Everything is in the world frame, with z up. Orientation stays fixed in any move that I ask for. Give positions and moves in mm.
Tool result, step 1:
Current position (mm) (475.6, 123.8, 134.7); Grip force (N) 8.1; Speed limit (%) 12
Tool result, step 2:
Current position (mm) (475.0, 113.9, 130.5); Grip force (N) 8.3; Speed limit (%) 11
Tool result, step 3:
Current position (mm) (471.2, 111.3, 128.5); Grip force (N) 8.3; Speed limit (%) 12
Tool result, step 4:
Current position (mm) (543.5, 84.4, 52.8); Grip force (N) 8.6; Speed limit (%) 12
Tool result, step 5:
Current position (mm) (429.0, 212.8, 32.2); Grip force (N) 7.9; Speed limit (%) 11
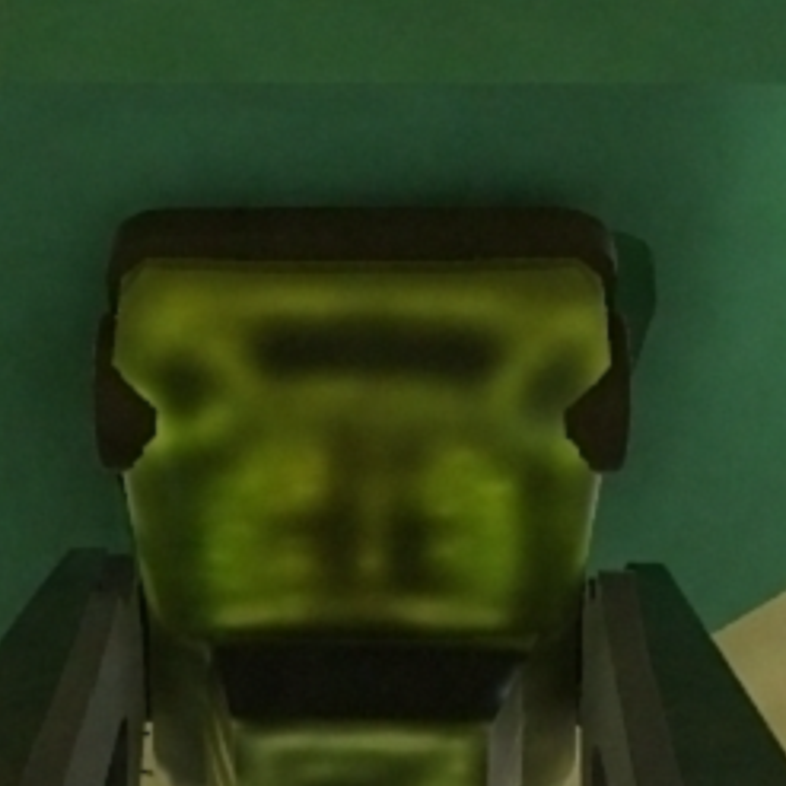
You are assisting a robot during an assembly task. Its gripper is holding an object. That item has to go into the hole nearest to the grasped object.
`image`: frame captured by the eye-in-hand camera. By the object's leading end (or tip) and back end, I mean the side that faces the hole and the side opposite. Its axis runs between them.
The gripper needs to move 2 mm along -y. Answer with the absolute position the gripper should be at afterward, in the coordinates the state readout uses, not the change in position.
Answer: (429.0, 210.8, 32.2)
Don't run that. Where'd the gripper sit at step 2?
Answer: (475.0, 113.9, 130.5)
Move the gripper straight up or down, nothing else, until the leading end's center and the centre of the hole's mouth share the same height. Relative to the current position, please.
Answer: (0.0, 0.0, -4.5)
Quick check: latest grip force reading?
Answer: 7.9 N
